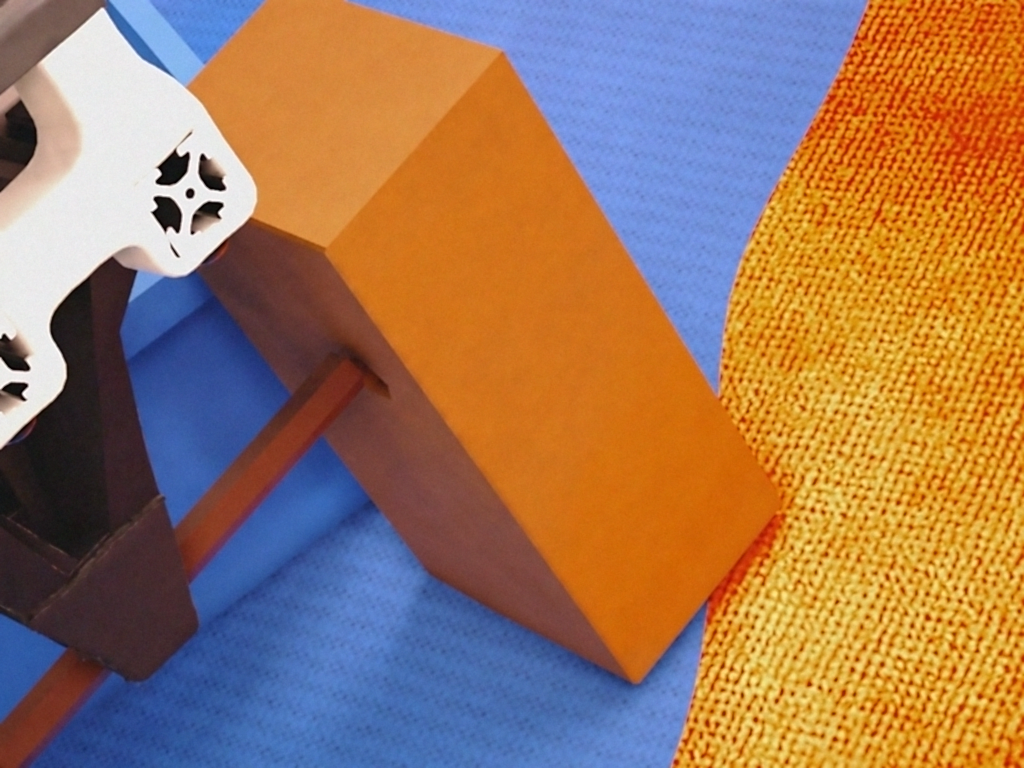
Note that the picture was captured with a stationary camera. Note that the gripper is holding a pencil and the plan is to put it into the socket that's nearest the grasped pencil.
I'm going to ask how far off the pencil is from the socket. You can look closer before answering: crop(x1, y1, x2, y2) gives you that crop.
crop(160, 270, 420, 530)
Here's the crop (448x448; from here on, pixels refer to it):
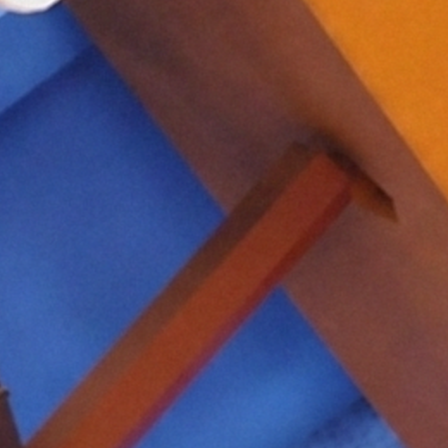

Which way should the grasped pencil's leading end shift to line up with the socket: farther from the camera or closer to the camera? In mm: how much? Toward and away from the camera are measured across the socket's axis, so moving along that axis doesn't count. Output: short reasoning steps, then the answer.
Leading end at (325, 167), socket at (355, 181)
Gap along the axis ≈ 2.3 mm
Pushed straight in, it lands at (342, 147)
Its miss has a component of 17.6 px closer to the camera
Scale that way ≈ 3.09 px/mm
Offset = 17.6 / 3.09 = 5.7 mm
=> Farther, 5.7 mm

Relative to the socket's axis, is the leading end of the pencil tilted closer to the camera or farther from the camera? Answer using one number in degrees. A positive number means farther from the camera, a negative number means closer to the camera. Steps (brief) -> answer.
Leading end at (325, 167)
30 mm back along its center line: (92, 429)
If it were straight, that would be at (93, 432)
The difference has a component of 1.3 px closer to the camera
At about 2.36 px/mm, that's 1.3 / 2.36 = 0.6 mm
Its back end leans asin(0.6 / 30) = 1° that way, so its leading end points farther from the camera
=> 1

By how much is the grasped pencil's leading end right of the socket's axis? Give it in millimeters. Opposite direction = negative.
-2.7
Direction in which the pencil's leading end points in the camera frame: [0.62, -0.72, 0.31]
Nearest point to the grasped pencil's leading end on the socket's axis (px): (337, 201)
